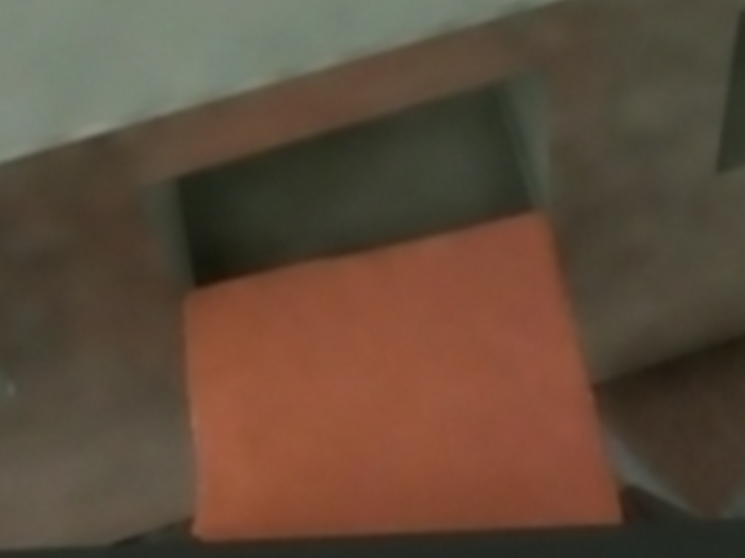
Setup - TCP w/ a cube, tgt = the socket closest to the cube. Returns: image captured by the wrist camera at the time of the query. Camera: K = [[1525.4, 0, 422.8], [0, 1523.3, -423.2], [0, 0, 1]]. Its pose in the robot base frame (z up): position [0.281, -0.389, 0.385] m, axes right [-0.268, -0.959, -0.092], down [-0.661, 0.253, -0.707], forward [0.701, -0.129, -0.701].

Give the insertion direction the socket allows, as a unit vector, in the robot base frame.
[1.00, 0.00, 0.00]

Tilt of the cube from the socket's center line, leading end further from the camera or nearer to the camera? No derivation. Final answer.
Further

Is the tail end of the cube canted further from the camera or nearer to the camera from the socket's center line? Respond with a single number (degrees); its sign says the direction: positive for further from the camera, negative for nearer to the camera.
-8.0

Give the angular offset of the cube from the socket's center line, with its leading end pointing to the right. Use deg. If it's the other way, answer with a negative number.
5.3

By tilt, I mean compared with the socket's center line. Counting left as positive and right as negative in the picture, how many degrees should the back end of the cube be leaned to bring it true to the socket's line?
-5.3°

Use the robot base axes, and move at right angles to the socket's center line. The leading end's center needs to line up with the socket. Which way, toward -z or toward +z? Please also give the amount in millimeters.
+z, 17.2 mm

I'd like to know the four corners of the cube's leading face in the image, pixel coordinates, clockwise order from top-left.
(181, 285), (545, 203), (566, 369), (246, 443)

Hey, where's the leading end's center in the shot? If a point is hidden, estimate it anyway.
(387, 330)

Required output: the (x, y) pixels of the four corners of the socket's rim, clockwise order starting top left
(131, 188), (546, 65), (550, 226), (201, 336)

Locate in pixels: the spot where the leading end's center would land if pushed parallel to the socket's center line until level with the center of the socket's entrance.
(376, 283)

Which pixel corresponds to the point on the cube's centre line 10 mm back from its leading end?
(403, 436)

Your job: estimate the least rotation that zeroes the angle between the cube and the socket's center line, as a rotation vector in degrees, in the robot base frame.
[0, -8, 5]

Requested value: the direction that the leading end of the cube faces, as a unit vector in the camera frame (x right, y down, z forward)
[-0.16, -0.57, 0.80]

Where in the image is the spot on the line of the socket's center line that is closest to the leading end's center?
(375, 258)

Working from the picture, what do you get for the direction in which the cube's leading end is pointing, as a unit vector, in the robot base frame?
[0.99, -0.09, -0.14]

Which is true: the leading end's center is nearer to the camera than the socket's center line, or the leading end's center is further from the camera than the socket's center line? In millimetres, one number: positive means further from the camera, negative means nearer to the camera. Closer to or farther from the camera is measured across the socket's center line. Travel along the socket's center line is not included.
17.2

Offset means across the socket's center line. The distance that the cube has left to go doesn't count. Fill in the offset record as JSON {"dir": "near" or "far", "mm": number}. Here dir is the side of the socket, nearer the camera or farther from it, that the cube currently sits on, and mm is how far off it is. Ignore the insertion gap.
{"dir": "far", "mm": 17.2}
